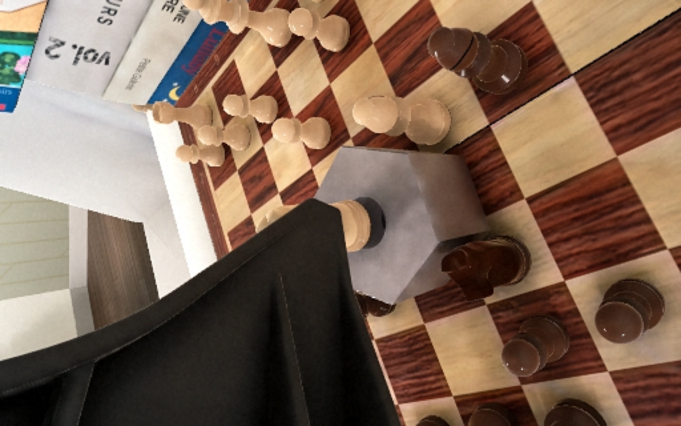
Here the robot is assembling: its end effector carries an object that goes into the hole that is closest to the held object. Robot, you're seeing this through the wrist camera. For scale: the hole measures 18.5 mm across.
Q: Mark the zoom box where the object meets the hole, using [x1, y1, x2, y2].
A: [280, 160, 420, 300]
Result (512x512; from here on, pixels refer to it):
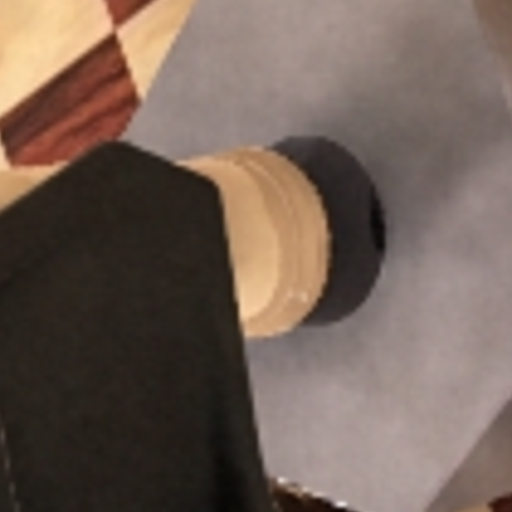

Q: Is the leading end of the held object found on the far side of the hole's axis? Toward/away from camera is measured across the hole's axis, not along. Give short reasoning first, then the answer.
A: Leading end at [261, 241], hole at [308, 230]
Gap along the axis ≈ 4.9 mm
Pushed straight in, it lands at [294, 236]
Its miss has a component of 14.1 px to the far side
Scale that way ≈ 7.87 px/mm
Offset = 14.1 / 7.87 = 1.8 mm
Final answer: Yes

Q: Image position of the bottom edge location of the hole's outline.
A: [321, 325]

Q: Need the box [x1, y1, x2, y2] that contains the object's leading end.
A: [195, 147, 333, 334]

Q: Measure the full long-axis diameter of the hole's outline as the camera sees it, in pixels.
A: 192 px

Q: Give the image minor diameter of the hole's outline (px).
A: 147 px

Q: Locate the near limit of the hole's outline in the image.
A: [384, 220]

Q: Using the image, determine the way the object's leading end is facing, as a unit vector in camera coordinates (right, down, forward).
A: [0.69, -0.06, 0.72]
